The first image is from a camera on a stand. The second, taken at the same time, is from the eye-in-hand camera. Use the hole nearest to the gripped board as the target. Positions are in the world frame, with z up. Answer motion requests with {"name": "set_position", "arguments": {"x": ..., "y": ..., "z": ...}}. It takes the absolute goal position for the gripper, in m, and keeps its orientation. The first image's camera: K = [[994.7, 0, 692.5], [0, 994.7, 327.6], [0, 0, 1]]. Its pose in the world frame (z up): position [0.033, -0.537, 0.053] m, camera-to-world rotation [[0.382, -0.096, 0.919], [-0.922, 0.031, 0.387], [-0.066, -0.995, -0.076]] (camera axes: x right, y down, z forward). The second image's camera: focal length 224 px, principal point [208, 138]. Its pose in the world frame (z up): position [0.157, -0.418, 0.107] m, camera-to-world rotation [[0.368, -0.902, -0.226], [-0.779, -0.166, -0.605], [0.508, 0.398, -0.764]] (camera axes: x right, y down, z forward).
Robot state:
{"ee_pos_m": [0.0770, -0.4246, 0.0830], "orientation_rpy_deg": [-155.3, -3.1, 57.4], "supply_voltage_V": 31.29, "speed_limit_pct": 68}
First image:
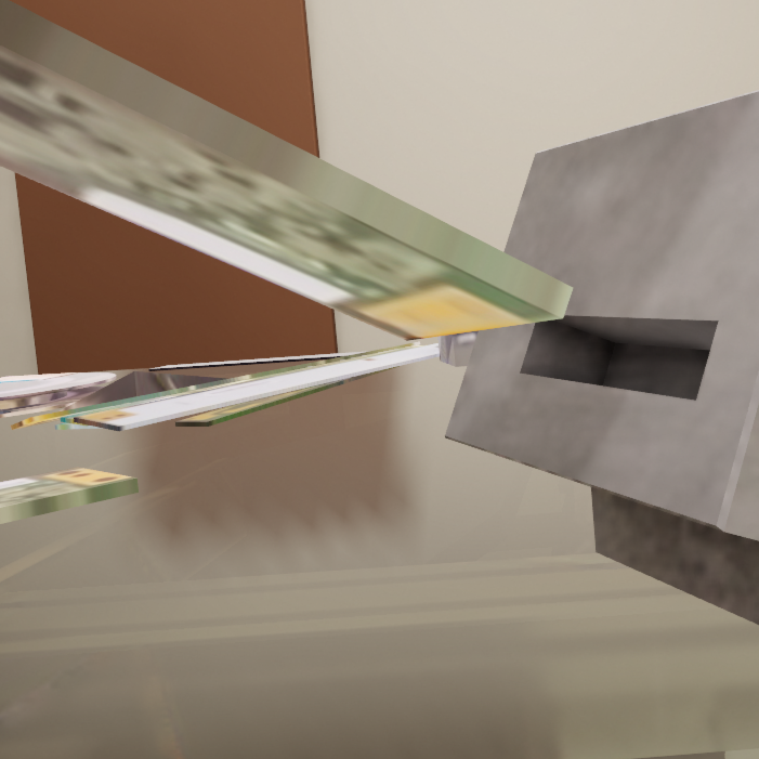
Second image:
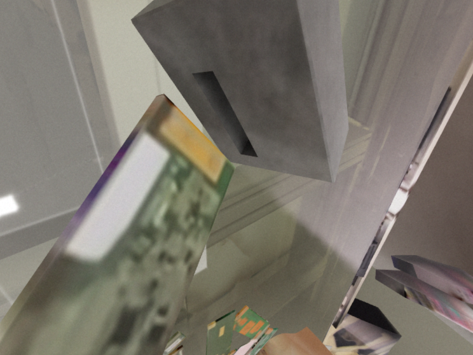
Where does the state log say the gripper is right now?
[0.0770, -0.4246, 0.0830]
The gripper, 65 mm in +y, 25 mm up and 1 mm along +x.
{"name": "set_position", "arguments": {"x": 0.0780, "y": -0.3596, "z": 0.1080}}
